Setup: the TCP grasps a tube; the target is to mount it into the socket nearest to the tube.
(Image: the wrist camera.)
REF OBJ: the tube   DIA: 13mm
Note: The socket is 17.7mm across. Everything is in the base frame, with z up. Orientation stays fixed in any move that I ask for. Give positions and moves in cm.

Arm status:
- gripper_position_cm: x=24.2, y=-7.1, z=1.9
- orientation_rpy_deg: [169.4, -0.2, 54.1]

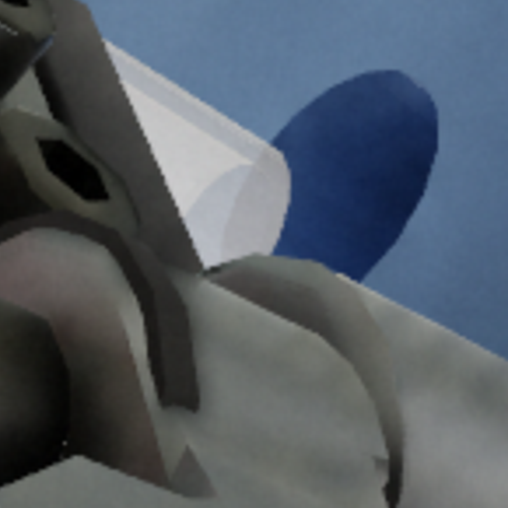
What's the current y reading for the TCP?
-7.1
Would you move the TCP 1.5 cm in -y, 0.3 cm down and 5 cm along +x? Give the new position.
x=29.2, y=-8.6, z=1.6
